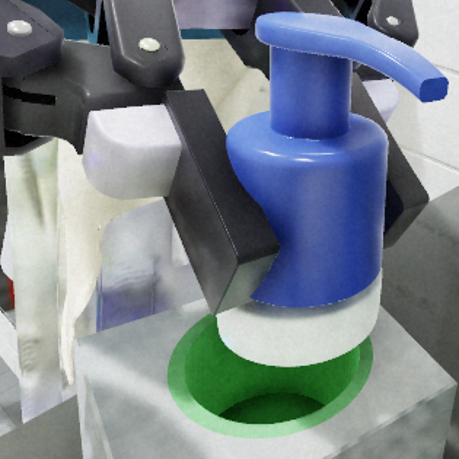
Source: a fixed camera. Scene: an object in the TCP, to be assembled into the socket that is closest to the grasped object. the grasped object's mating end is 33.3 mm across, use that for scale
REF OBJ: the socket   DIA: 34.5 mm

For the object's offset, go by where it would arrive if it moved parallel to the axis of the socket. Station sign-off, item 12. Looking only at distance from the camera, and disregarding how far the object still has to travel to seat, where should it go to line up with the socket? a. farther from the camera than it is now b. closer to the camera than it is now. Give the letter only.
b
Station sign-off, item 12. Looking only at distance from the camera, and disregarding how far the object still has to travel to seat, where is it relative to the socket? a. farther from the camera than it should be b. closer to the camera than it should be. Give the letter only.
a
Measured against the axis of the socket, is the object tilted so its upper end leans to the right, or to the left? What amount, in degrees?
Left, 2°
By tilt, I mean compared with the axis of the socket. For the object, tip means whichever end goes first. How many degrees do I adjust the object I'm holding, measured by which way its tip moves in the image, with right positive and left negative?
-2°
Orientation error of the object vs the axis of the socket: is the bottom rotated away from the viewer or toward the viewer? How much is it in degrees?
Toward, 3°
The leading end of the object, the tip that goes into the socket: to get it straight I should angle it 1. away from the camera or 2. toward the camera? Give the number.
1
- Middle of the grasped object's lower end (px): [301, 312]
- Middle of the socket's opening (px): [276, 353]
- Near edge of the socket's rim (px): [269, 425]
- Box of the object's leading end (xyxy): [217, 269, 377, 367]
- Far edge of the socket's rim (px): [281, 299]
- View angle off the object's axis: 53°
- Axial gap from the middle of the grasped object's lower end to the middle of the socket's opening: 6.5 mm
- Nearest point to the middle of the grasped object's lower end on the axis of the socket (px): [277, 328]
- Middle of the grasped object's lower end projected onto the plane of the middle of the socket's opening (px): [299, 336]
